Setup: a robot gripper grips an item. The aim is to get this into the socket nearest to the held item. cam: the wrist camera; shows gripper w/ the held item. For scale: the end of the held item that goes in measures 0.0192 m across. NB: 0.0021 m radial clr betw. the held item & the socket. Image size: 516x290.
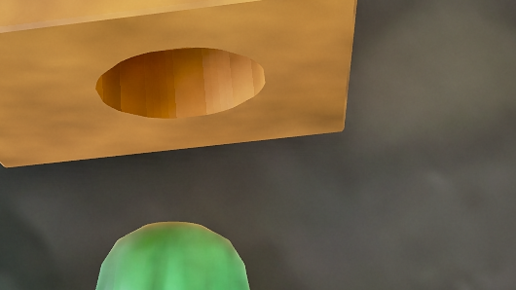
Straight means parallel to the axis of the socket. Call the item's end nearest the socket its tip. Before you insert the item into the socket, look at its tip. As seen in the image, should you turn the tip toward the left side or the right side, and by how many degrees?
The left side, 4 degrees

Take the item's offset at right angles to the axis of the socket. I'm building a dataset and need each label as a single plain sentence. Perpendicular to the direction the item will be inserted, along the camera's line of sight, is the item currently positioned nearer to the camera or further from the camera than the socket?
It is positioned nearer to the camera.

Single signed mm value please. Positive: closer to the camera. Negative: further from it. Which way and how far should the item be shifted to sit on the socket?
-3.7

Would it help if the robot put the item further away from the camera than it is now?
Yes

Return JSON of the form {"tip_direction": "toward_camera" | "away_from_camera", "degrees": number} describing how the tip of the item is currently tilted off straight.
{"tip_direction": "toward_camera", "degrees": 2}

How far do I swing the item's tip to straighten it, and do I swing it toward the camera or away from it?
2°, away from the camera

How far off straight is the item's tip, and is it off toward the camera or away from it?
2°, toward the camera

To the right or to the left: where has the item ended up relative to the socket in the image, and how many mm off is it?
To the left, 2.3 mm

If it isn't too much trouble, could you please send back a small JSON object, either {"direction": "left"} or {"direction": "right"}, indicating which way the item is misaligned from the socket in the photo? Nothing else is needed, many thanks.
{"direction": "left"}

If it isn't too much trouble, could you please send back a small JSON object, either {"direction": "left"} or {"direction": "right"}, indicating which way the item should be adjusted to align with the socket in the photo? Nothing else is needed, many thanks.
{"direction": "right"}
